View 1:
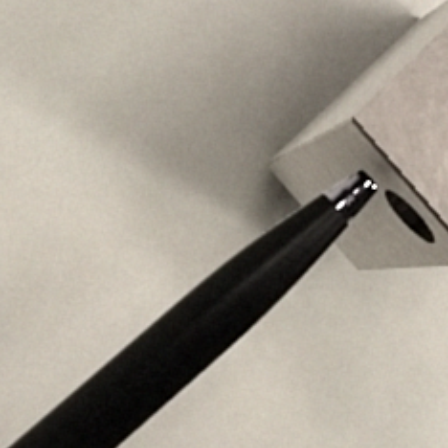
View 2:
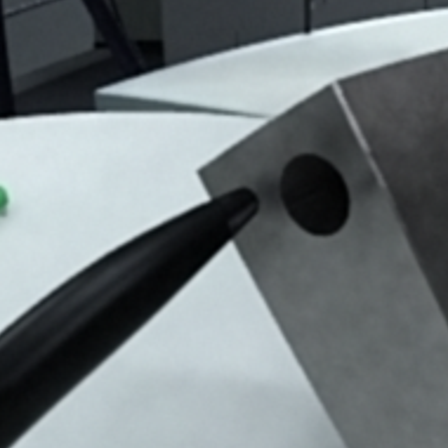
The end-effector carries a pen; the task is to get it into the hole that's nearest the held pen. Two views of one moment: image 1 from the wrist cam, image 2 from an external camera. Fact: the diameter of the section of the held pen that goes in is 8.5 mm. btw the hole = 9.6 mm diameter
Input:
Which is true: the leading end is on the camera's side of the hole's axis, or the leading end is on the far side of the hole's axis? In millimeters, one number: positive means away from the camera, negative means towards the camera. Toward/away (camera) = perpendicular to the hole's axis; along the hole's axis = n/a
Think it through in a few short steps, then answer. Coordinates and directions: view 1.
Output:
View 1: leading end at (370, 179), hole at (409, 216)
View 2: leading end at (249, 200), hole at (314, 195)
Let g be the gap along the axis, d the offset away from view 1's camera, and s the offset to the right in view 1
s ≈ -7.3 mm
In view 1 it looks 0.4 mm out along the axis: 0.97 g + 0.24 d + 0.01 s = 0.4
In view 2 it looks -3.2 mm across the axis (down is positive): 0.99 d - 0.13 s = -3.2
Solving: g = 1.5 mm, d = -4.2 mm
So: -4.2

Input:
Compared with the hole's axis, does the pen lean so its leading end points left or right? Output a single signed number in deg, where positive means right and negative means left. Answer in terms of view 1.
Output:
4

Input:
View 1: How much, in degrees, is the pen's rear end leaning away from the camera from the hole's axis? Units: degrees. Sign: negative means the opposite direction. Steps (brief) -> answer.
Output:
If it were straight, the pen would be seen about 76° from end-on
It's seen about 81° from end-on
Its rear end leans 81 - 76 = 5° away from the camera, so its leading end points towards the camera
So: 5
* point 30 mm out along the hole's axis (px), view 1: (244, 389)
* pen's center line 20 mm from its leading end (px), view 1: (251, 282)
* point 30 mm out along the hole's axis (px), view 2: (92, 328)
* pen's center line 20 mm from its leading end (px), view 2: (117, 295)
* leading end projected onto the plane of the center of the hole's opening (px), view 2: (257, 195)
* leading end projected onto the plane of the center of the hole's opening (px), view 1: (377, 171)

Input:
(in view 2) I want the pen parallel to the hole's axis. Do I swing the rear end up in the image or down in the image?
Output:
up

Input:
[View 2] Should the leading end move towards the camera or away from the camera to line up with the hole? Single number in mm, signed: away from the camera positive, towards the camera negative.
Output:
-7.8

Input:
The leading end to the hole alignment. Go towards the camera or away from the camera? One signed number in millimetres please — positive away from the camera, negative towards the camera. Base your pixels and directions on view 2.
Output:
-7.8
